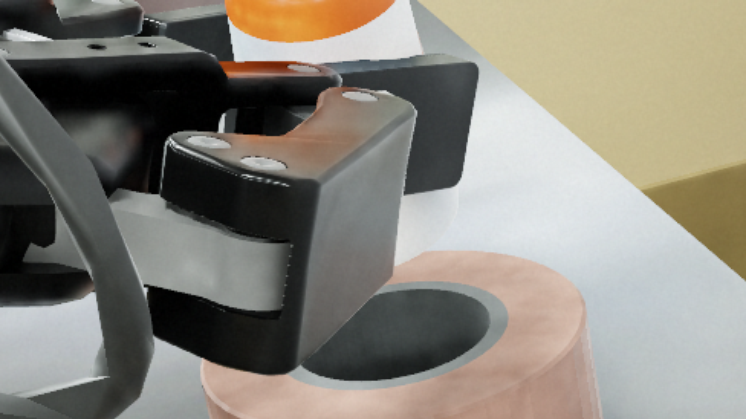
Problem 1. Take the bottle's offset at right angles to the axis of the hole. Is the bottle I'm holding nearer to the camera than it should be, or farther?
It's nearer than it should be.
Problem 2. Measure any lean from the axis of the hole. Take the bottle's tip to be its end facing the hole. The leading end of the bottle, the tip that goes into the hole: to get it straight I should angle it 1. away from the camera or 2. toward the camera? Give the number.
2
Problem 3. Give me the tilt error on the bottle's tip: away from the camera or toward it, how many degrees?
Away from the camera, 13°
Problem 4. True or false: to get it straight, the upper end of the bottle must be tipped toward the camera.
False
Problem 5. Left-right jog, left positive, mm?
-1.4 mm
